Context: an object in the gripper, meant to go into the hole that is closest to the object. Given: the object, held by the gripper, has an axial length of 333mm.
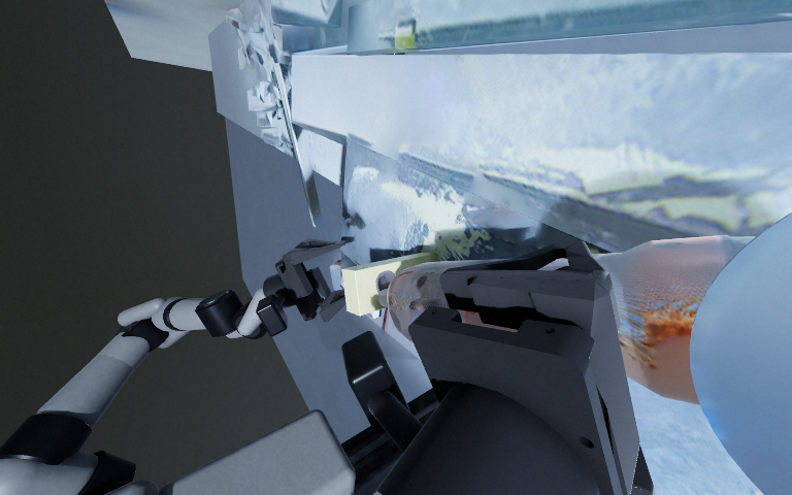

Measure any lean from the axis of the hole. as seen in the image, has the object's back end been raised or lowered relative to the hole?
it's been raised.

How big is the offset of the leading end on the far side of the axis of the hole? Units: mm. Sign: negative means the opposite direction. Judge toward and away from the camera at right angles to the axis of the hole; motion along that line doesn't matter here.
-6.0

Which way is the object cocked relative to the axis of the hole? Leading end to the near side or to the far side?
Near side

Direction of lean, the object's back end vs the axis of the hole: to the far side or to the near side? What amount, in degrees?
Far side, 4°

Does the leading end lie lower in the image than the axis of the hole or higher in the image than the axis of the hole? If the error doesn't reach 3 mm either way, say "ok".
Lower
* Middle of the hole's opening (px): [386, 283]
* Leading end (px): [384, 297]
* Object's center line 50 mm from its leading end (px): [422, 299]
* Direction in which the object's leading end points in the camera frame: [-0.68, 0.09, 0.73]
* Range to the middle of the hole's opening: 30.5 cm
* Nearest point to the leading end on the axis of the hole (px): [392, 284]
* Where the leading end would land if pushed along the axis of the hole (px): [378, 295]
